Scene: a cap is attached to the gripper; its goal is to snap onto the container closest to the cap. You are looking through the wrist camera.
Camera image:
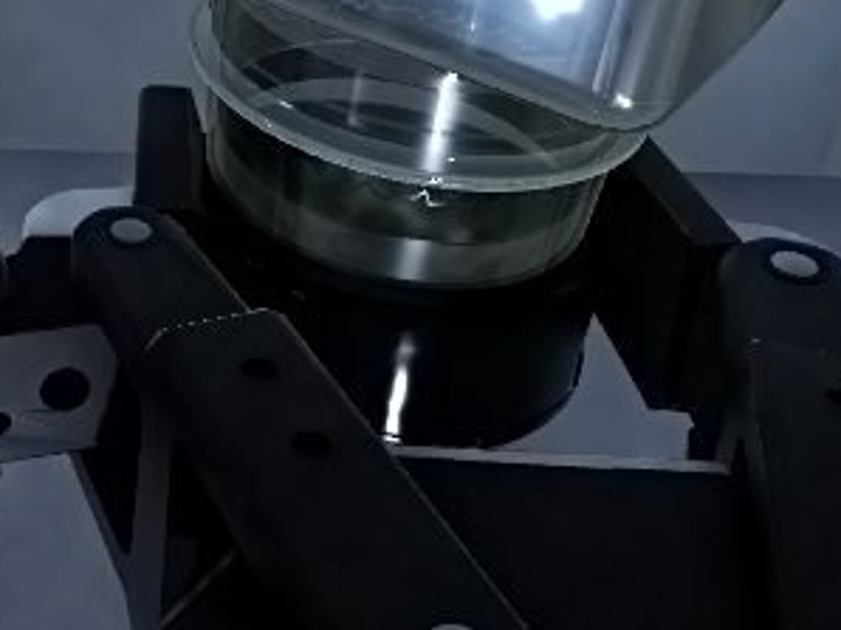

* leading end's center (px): [389, 189]
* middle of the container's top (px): [392, 166]
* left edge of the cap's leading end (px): [186, 147]
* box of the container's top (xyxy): [205, 72, 587, 291]
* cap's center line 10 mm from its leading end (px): [378, 255]
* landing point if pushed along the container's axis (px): [393, 166]

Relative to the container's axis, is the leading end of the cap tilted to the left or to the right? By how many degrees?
1 degree left

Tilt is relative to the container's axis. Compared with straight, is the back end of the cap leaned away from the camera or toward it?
Toward the camera
